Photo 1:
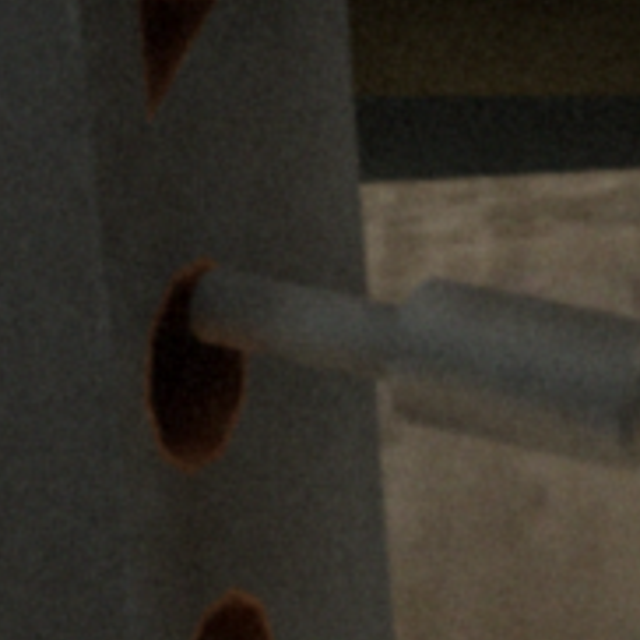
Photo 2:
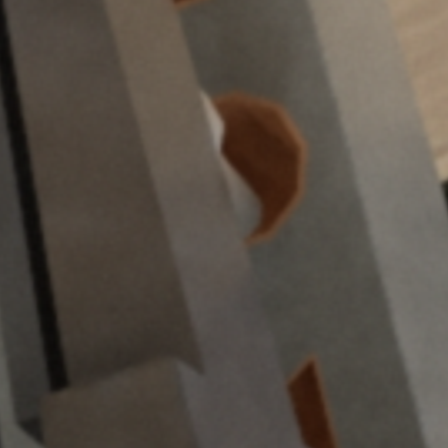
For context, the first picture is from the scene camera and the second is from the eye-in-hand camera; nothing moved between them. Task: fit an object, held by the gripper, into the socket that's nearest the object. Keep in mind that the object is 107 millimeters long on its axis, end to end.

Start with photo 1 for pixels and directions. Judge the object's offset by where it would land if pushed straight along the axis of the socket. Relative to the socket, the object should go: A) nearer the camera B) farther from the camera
B

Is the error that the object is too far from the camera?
No

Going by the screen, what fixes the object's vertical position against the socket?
Bring it lower

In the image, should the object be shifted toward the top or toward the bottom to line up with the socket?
Toward the bottom

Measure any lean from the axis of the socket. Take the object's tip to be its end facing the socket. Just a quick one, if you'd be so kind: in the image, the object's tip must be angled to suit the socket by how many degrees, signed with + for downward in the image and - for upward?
+7°

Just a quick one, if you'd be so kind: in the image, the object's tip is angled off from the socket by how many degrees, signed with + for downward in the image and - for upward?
-7°

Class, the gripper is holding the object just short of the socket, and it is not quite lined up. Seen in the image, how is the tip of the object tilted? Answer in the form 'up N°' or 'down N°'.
up 7°
